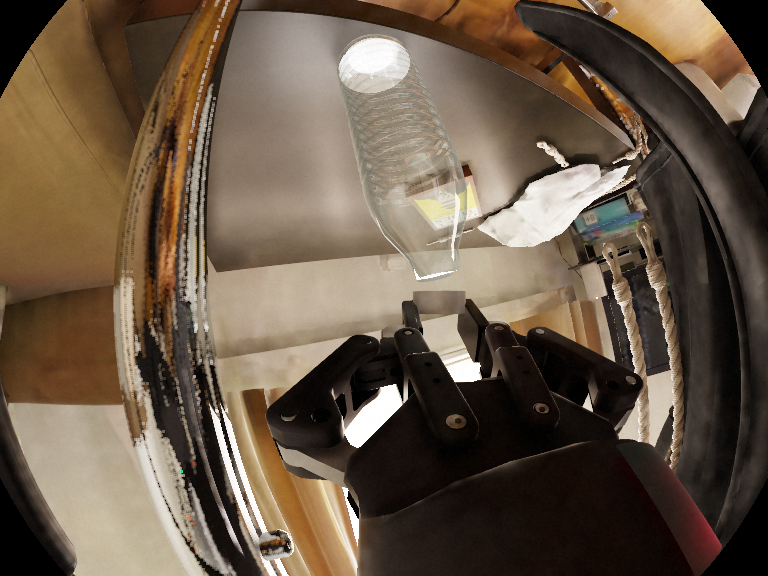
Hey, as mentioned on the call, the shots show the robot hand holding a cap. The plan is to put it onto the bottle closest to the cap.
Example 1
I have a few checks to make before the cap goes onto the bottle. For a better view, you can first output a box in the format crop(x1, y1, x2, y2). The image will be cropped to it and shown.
crop(390, 240, 490, 340)
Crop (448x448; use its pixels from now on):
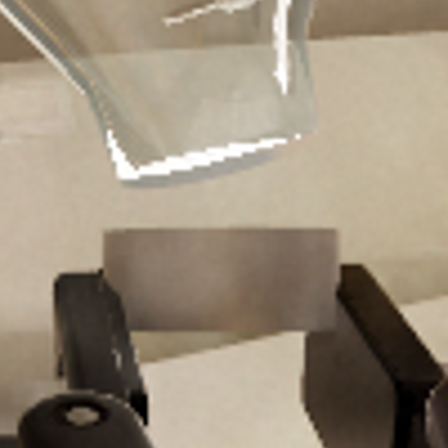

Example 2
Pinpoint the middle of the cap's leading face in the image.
(220, 230)

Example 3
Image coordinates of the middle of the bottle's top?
(220, 159)

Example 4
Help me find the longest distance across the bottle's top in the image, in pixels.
209

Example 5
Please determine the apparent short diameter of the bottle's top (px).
38

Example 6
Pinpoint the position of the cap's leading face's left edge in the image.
(102, 231)

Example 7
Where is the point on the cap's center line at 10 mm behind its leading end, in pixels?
(220, 311)

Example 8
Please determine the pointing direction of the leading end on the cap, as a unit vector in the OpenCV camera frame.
[0.00, -1.00, 0.04]

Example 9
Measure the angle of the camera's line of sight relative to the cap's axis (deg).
88.2

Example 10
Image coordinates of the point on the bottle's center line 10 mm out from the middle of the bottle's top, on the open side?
(241, 239)

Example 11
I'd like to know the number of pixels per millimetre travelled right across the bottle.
8.3

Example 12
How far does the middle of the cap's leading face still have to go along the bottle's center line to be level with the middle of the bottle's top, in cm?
0.8 cm

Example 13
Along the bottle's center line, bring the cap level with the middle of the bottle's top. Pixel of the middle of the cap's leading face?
(205, 173)

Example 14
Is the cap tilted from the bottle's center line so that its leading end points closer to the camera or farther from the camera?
Closer

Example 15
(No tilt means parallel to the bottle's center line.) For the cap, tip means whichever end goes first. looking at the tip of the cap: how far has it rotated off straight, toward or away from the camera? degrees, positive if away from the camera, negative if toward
-5.4°

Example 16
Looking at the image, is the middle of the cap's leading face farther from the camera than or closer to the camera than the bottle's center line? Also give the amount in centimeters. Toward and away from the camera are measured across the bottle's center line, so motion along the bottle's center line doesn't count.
Hard to tell from this view: probably between 0.3 cm closer and 1.0 cm farther. I'd look again from closer, or from another side.

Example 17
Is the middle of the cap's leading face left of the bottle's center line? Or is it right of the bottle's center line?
Left

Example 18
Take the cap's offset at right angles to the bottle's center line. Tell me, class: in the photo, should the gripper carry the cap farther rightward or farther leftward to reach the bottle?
It should carry it farther rightward.
